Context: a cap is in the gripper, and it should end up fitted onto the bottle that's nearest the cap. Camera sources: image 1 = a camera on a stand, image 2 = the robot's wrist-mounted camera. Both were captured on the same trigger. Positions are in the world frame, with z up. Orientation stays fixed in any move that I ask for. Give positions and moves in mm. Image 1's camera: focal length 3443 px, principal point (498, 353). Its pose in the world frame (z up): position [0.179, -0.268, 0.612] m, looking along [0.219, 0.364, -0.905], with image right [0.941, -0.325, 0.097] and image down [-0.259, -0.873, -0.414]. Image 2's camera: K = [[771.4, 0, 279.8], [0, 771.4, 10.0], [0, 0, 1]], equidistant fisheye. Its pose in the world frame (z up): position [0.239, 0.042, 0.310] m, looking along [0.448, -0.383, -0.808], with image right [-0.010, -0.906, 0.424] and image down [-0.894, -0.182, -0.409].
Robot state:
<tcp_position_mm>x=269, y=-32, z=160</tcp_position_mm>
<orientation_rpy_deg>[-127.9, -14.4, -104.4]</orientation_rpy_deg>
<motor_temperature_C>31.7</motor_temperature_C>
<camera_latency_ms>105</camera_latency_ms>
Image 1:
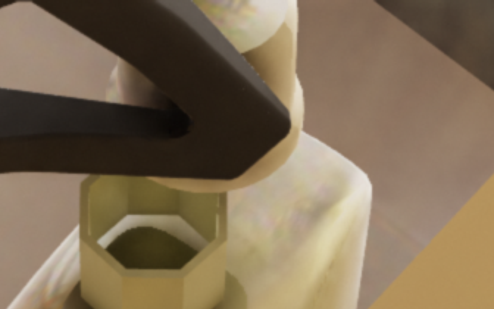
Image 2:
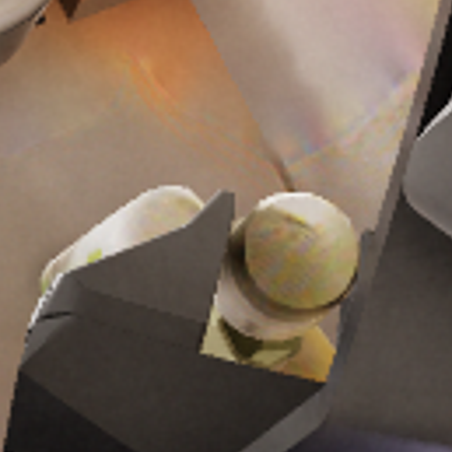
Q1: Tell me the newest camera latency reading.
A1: 105 ms
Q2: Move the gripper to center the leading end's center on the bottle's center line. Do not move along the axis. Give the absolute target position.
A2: x=260, y=-37, z=160
